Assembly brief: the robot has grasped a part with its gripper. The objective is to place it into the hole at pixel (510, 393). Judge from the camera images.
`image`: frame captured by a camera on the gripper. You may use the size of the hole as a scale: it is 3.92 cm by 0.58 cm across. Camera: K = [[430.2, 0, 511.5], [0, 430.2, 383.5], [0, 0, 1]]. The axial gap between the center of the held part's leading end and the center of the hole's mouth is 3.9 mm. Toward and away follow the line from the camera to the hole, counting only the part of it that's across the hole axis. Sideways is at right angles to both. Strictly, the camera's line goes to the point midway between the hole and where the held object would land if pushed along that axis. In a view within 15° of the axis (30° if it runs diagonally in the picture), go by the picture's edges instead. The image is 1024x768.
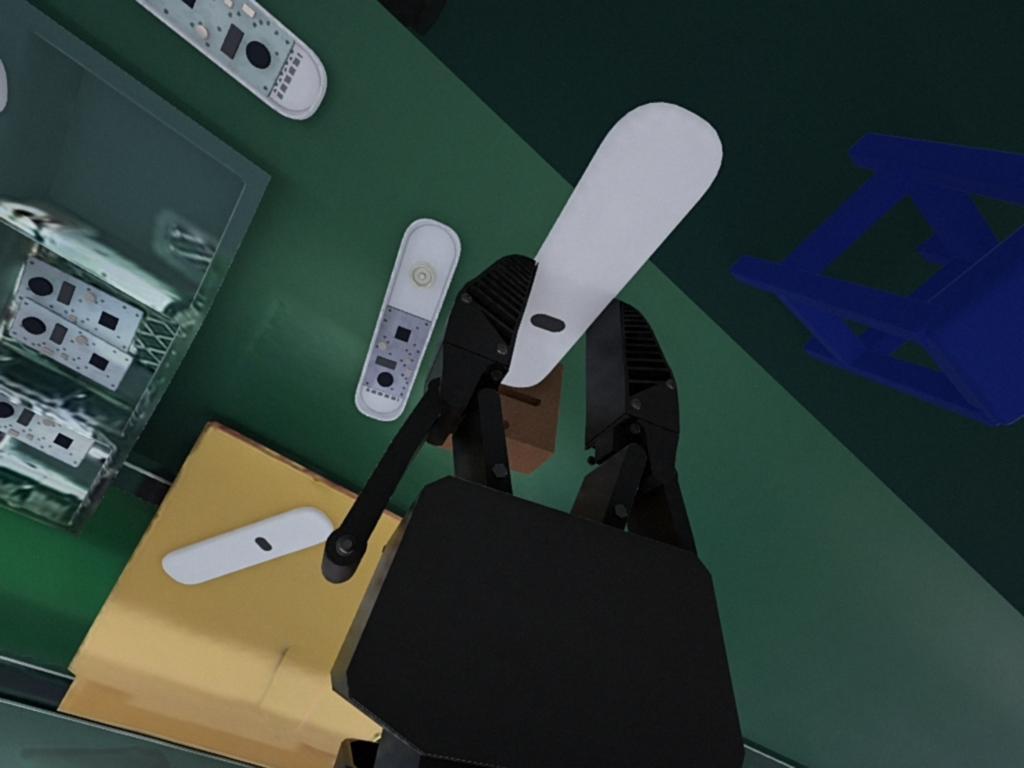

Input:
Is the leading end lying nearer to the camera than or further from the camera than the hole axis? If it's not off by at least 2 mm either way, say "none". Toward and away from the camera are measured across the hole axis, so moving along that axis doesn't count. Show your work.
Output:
Leading end at (502, 381), hole at (510, 393)
Gap along the axis ≈ 3.9 mm
Pushed straight in, it lands at (499, 385)
Its miss has a component of 0.2 px further from the camera
Scale that way ≈ 1.38 px/mm
Offset = 0.2 / 1.38 = 0.1 mm
Answer: none
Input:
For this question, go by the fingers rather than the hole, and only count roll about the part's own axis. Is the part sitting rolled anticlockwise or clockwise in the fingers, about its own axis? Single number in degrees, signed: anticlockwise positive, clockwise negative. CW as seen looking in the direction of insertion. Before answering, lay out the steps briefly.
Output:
Across its leading end, its midline runs from (485, 377) to (518, 386)
Square in the fingers, that would run from (485, 375) to (518, 388)
So it's rolled about 6° anticlockwise
Answer: 6
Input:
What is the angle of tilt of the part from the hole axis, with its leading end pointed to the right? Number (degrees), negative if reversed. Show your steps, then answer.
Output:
Leading end at (502, 381)
50 mm back along its center line: (539, 330)
If it were straight, that would be at (539, 329)
The difference has a component of 0.8 px to the right
At about 2.09 px/mm, that's 0.8 / 2.09 = 0.4 mm
Its tail end leans asin(0.4 / 50) = 0° that way
Answer: 0
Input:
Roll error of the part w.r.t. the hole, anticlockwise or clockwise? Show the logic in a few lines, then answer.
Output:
Across its leading end, its midline runs from (485, 377) to (518, 386)
Matched to the hole, that would run from (485, 375) to (518, 387)
So it's rolled about 5° anticlockwise
Answer: Anticlockwise
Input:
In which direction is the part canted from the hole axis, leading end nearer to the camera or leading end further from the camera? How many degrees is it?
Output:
0 degrees
